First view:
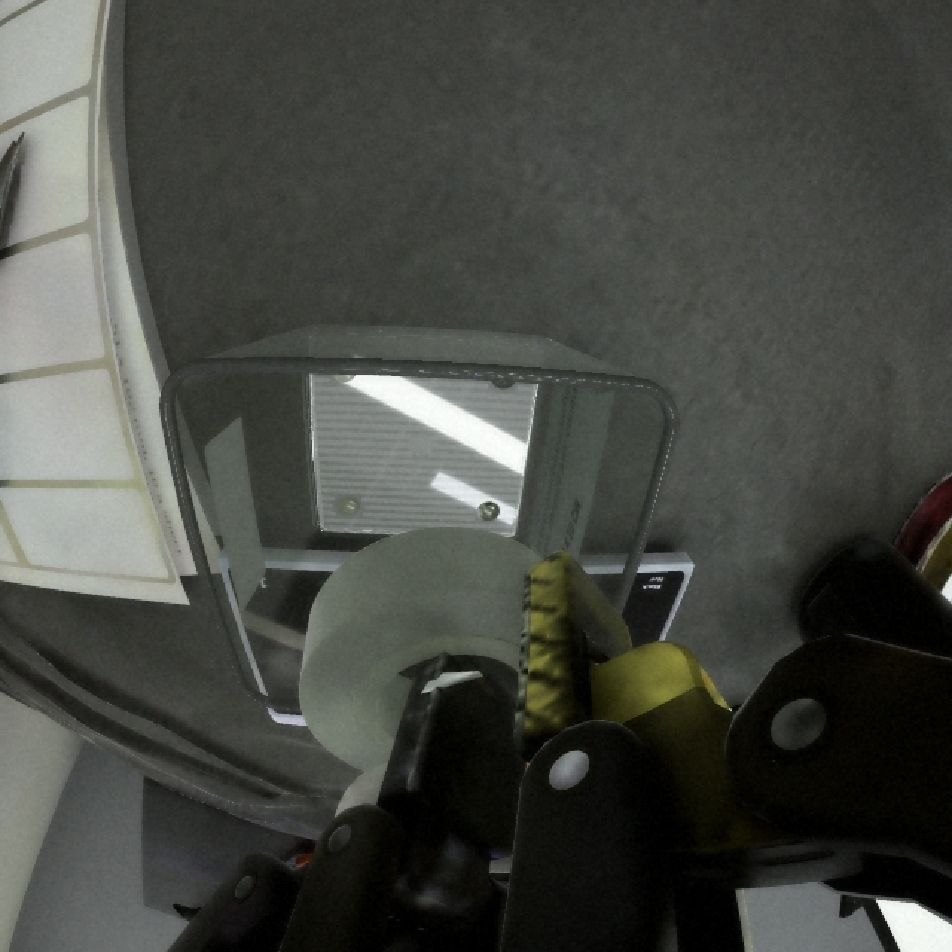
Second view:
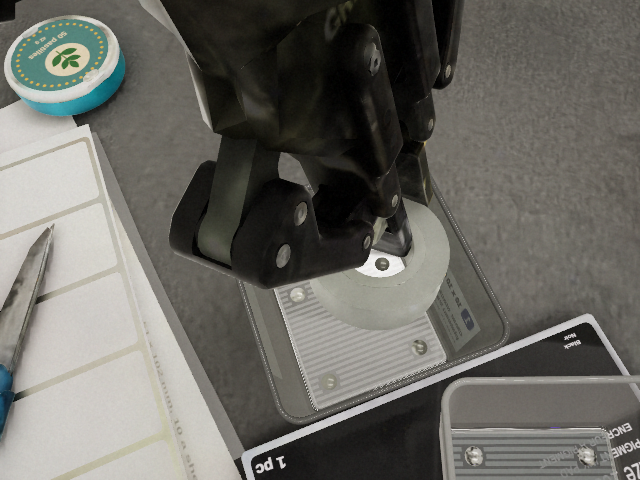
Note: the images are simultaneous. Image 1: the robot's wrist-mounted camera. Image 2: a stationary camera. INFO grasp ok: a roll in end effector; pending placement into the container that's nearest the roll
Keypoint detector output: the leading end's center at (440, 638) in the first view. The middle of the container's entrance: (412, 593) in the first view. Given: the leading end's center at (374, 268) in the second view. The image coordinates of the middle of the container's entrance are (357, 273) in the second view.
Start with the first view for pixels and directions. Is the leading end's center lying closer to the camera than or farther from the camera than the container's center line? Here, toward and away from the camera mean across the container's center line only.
Farther
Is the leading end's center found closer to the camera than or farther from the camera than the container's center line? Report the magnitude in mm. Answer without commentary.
4.0 mm farther
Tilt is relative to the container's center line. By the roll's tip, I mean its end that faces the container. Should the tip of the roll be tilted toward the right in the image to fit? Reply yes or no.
yes
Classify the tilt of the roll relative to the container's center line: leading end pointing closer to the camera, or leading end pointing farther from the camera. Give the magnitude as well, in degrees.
5° farther
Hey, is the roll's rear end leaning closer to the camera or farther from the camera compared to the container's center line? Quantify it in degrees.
5° closer
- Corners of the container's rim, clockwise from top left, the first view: (161, 374), (680, 397), (578, 711), (249, 703)
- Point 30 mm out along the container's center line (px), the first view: (409, 709)
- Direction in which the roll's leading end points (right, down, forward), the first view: [-0.17, -0.40, 0.90]
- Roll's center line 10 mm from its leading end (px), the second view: (376, 256)
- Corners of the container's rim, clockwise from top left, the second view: (220, 217), (414, 150), (513, 337), (286, 424)
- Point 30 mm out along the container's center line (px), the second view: (357, 244)
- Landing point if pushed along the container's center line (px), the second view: (373, 276)
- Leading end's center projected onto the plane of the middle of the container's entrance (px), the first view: (439, 607)
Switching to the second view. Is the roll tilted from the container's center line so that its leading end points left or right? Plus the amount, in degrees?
3° left
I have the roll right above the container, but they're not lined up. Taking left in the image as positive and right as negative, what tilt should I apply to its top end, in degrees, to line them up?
3°
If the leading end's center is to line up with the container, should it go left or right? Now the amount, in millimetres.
7.0 mm left
